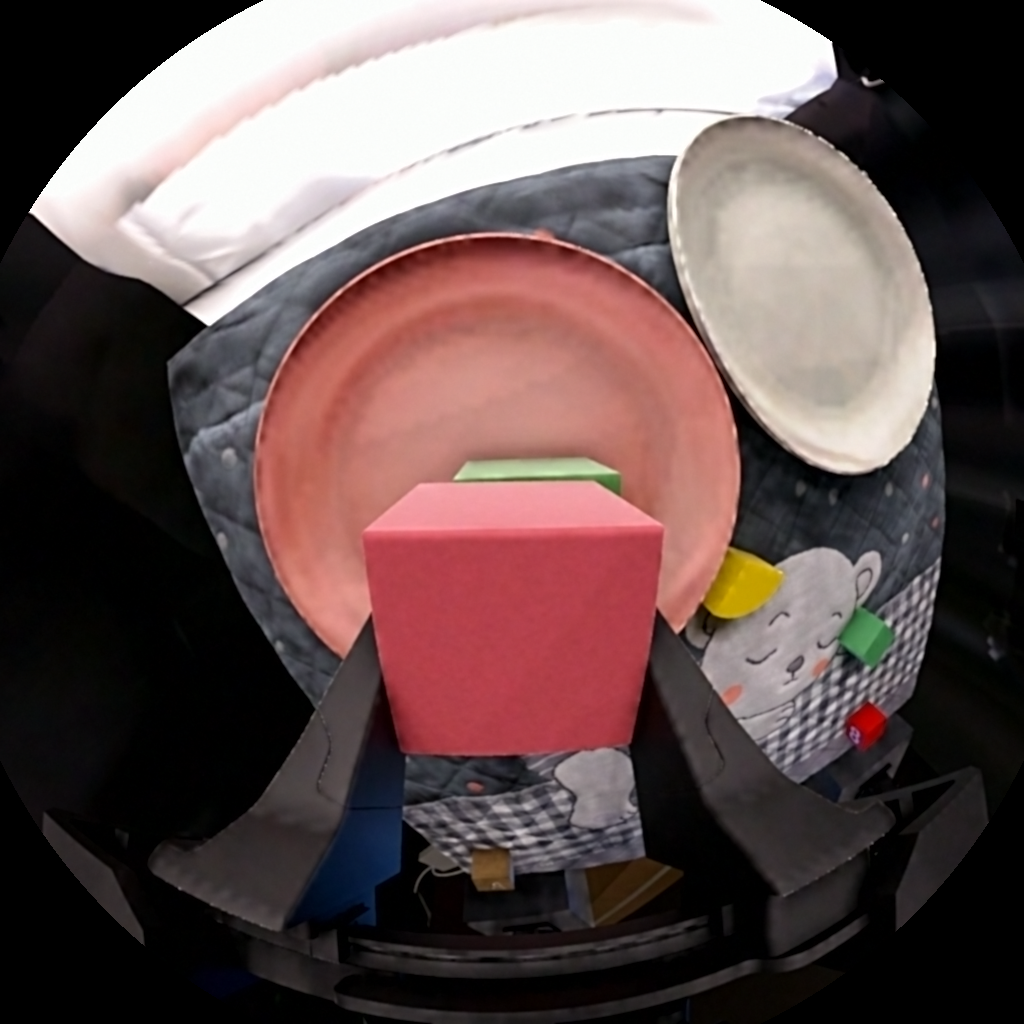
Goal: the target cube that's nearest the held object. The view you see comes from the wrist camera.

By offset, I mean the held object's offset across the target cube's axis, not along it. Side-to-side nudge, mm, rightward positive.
9.8 mm
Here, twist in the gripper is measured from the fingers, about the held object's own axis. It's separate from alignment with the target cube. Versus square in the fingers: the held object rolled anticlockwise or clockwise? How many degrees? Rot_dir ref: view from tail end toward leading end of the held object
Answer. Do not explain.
1° clockwise
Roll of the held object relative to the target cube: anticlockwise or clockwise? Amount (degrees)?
1° clockwise
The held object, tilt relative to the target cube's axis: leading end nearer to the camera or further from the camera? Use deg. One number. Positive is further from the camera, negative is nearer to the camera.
0
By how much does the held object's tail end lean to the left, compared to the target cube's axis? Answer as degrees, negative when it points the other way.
0
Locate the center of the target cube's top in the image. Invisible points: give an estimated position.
(540, 558)
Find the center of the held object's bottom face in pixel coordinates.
(508, 565)
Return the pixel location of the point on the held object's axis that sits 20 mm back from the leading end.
(510, 594)
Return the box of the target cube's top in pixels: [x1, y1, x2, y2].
[450, 472, 623, 633]
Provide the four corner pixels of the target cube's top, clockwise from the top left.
(450, 478), (623, 472), (615, 624), (463, 633)
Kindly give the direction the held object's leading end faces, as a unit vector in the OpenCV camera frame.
[-0.04, -0.23, 0.97]
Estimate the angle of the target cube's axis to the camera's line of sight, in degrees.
21
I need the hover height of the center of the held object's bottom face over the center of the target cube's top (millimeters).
3.2
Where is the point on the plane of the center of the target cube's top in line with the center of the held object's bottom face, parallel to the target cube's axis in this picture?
(508, 562)
